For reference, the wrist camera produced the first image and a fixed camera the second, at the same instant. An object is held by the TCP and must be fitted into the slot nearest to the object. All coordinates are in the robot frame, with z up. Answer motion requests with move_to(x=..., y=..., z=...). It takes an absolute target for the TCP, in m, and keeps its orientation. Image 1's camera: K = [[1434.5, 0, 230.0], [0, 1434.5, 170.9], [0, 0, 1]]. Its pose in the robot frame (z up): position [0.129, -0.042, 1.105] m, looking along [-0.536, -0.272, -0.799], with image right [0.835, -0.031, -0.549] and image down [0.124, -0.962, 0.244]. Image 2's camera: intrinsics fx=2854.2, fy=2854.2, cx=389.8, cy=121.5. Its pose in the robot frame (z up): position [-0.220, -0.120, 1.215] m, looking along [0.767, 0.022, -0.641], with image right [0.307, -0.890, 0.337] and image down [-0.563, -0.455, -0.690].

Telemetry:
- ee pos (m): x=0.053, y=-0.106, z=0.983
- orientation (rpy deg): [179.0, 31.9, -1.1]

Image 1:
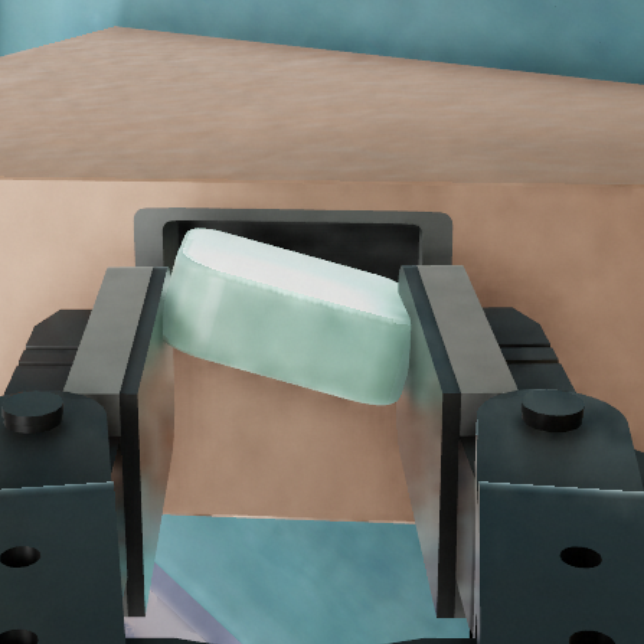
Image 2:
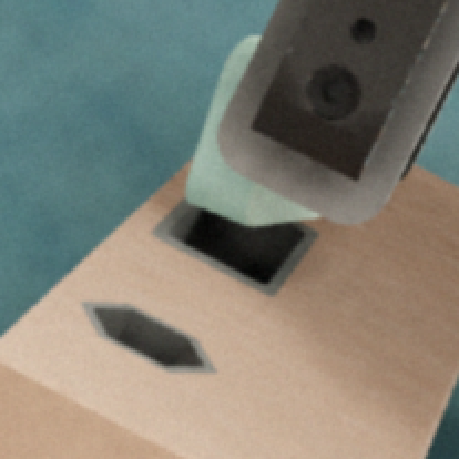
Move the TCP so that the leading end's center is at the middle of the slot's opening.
move_to(x=0.051, y=-0.105, z=0.980)
